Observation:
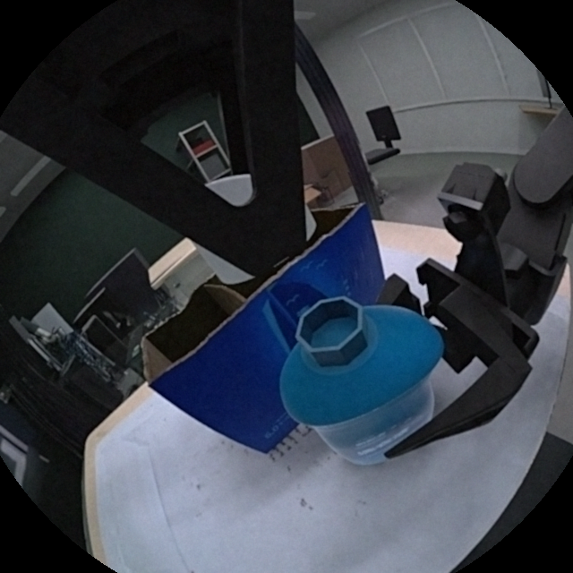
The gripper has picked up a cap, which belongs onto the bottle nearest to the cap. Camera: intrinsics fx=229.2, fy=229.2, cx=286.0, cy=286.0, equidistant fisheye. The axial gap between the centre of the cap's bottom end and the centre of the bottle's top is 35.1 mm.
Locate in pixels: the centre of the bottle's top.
(328, 322)

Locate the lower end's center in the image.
(265, 247)

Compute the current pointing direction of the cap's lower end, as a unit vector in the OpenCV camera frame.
[0.46, 0.74, 0.48]

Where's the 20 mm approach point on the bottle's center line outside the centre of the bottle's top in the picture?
(307, 281)

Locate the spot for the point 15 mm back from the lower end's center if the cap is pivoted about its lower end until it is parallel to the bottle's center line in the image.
(239, 203)

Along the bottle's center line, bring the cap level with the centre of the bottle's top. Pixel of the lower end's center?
(311, 325)

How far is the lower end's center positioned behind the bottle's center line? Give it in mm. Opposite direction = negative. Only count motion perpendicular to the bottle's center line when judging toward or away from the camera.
3

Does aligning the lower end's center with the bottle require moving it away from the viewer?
no
